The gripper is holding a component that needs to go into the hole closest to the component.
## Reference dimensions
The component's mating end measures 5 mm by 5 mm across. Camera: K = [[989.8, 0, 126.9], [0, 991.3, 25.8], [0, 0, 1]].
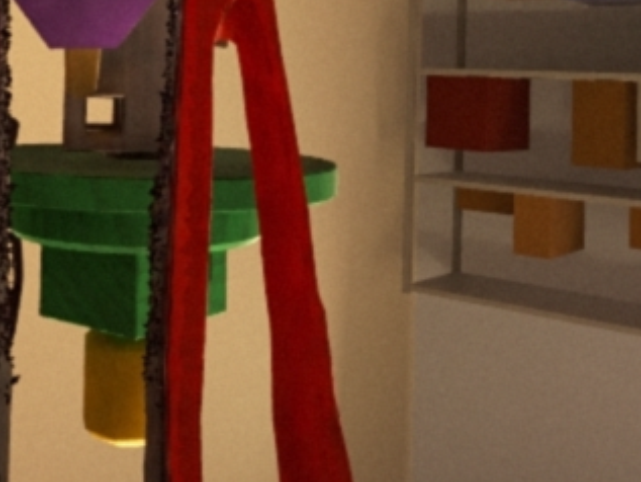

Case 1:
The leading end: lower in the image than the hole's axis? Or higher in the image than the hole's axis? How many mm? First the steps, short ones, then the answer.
Leading end at (80, 84), hole at (103, 115)
Gap along the axis ≈ 0.6 mm
Pushed straight in, it lands at (80, 84)
Its miss has a component of 30.7 px toward the top of the picture
Scale that way ≈ 6.18 px/mm
Offset = 30.7 / 6.18 = 5.0 mm
Final answer: 5.0 mm higher

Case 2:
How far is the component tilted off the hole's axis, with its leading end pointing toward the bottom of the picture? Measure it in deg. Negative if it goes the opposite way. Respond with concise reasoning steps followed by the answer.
Leading end at (80, 84)
30 mm back along its center line: (82, 35)
If it were straight, that would be at (84, 88)
The difference has a component of 53.2 px toward the top of the picture
At about 7.59 px/mm, that's 53.2 / 7.59 = 7.0 mm
Its tail end leans asin(7.0 / 30) = 13° that way, so its leading end points toward the bottom of the picture
Final answer: 13

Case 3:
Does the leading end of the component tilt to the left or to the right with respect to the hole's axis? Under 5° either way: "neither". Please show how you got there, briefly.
Leading end at (80, 84)
30 mm back along its center line: (82, 35)
If it were straight, that would be at (84, 88)
The difference has a component of 1.7 px to the left
At about 7.58 px/mm, that's 1.7 / 7.58 = 0.2 mm
Its tail end leans asin(0.2 / 30) = 0° that way
Final answer: neither
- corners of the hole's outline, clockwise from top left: (86, 96), (122, 97), (121, 134), (84, 132)
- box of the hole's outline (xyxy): [84, 96, 122, 134]
